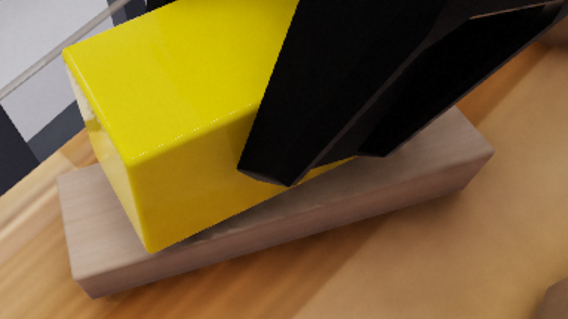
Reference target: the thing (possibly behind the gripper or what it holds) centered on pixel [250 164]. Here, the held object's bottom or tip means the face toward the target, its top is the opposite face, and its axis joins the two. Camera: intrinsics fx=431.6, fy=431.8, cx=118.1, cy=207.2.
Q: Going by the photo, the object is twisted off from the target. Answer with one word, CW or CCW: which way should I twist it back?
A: CW

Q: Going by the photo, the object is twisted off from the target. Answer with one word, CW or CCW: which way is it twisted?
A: CCW

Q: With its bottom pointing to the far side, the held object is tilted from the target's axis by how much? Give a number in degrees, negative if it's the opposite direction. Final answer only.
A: -3

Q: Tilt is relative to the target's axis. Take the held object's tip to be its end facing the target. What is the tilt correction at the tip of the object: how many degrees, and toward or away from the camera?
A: 3° away from the camera

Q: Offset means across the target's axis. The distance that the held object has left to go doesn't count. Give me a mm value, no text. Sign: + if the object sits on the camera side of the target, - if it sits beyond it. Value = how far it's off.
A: -3.6

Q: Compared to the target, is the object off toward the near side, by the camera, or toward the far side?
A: Toward the far side, 3.6 mm.

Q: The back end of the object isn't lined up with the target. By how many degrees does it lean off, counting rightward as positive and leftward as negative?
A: +3°

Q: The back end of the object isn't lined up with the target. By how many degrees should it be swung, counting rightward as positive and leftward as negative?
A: -3°

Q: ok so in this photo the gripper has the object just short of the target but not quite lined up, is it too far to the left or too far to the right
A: too far to the left

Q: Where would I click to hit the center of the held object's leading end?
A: (246, 143)

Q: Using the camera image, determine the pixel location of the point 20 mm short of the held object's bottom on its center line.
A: (255, 72)

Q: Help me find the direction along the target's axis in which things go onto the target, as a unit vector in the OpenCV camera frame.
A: [0.23, 0.48, 0.85]

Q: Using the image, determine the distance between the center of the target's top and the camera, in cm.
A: 10.1 cm

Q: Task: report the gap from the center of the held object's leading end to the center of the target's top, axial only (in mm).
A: 2.9

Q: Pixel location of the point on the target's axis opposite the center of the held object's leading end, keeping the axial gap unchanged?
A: (250, 156)
